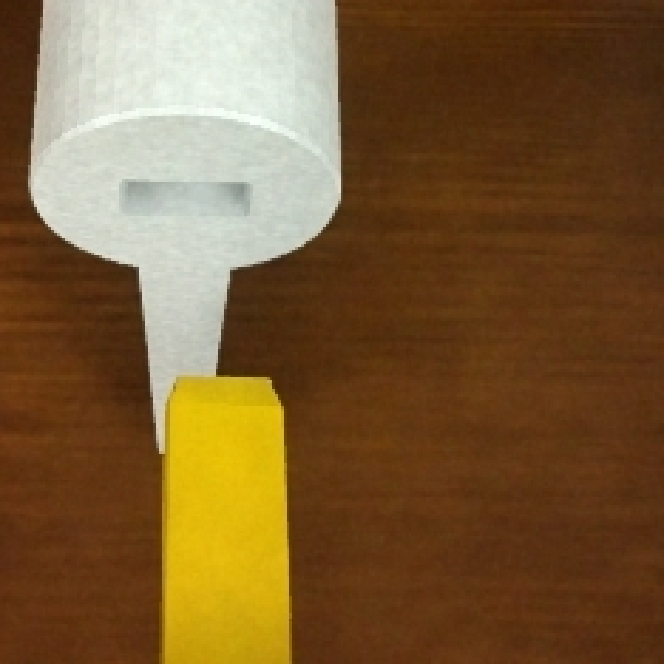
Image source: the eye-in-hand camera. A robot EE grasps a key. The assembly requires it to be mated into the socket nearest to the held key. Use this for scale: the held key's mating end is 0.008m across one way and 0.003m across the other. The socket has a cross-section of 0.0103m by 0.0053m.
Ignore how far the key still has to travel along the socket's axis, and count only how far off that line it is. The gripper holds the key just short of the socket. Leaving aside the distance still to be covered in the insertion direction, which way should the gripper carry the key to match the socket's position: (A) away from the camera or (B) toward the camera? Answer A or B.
A

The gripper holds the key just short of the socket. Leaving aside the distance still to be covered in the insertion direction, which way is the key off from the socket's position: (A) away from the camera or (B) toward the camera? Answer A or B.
B

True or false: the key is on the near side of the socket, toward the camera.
True

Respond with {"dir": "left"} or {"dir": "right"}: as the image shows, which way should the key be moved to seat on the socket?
{"dir": "left"}

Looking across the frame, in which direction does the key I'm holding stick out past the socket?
To the right.

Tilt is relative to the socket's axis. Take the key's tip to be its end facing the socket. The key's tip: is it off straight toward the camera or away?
Away, by 10°.

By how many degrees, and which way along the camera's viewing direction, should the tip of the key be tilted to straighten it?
10° toward the camera

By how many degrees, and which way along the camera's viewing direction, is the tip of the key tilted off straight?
10° away from the camera
